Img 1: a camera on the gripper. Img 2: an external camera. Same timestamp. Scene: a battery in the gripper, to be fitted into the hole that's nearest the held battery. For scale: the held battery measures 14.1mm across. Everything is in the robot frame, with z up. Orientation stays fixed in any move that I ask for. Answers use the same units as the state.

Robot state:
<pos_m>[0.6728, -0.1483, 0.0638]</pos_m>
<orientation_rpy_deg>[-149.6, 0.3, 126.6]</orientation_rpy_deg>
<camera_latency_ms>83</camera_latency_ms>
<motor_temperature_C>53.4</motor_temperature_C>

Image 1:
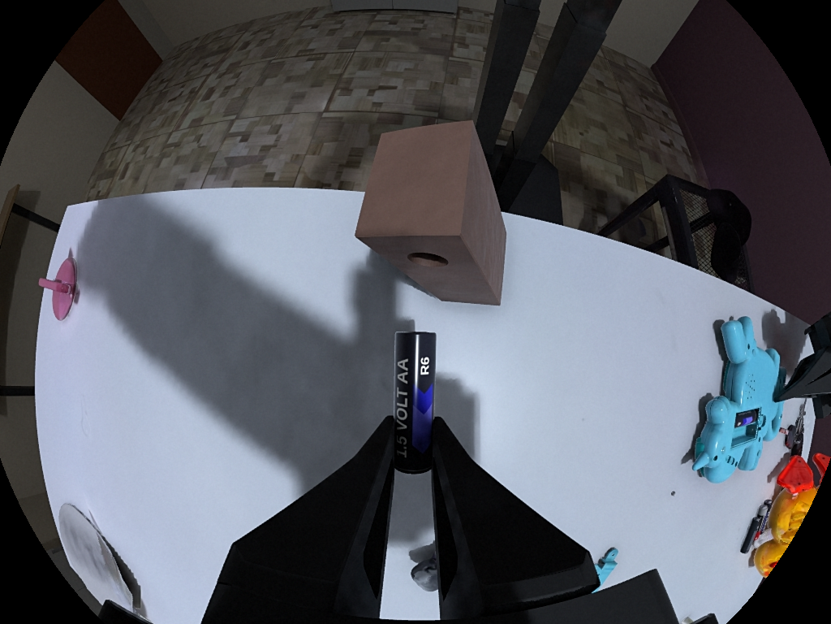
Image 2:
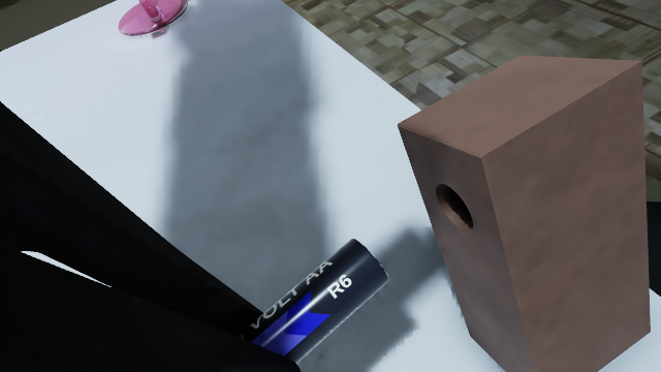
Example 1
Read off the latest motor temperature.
53.4 C
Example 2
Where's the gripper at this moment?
[0.6728, -0.1483, 0.0638]
